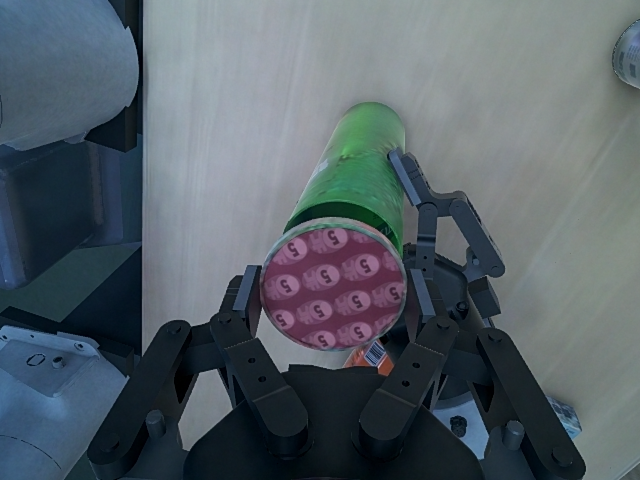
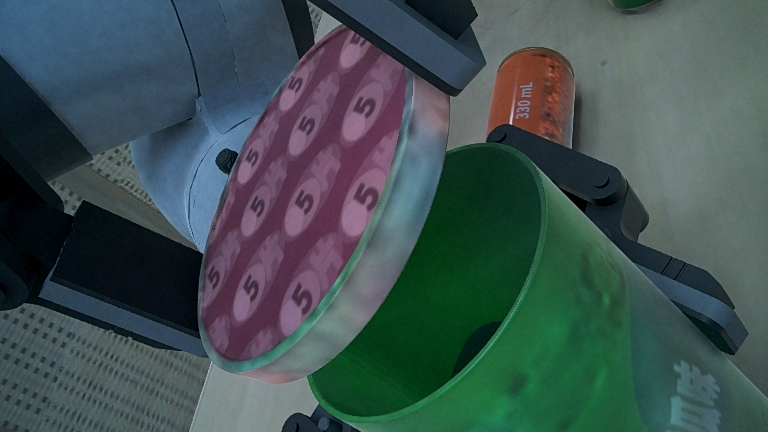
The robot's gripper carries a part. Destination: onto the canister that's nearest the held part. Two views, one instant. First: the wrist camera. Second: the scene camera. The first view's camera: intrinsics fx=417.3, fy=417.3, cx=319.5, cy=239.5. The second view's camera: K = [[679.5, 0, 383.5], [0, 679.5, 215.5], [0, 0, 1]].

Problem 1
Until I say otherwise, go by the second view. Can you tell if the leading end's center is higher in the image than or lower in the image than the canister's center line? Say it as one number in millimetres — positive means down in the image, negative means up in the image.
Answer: 0
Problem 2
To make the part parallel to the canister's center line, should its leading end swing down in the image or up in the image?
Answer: down
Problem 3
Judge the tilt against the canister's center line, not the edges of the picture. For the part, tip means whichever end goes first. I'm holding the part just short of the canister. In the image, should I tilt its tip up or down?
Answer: Down
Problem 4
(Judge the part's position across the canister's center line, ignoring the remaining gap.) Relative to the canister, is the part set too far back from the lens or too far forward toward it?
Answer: Too far back from the lens, 1 mm.
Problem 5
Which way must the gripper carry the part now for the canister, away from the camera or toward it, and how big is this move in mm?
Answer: Toward the camera, 1 mm.
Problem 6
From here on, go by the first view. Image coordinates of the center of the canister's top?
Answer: (340, 255)
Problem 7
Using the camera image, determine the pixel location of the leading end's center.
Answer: (332, 283)
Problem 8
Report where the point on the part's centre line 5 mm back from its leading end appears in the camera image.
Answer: (332, 289)
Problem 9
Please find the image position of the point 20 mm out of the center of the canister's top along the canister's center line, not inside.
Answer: (334, 276)
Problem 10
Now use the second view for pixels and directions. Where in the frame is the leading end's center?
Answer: (323, 200)
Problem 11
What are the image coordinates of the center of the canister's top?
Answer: (410, 269)
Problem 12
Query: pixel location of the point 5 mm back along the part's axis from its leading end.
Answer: (301, 190)
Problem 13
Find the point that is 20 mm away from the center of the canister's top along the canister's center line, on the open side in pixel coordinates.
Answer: (342, 216)
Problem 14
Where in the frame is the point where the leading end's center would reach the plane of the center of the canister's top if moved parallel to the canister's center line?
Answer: (409, 266)
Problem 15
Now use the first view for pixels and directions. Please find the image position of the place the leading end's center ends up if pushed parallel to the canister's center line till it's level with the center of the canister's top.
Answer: (340, 256)
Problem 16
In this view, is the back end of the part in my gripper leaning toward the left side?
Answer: No
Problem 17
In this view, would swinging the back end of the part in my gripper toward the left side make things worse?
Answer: No
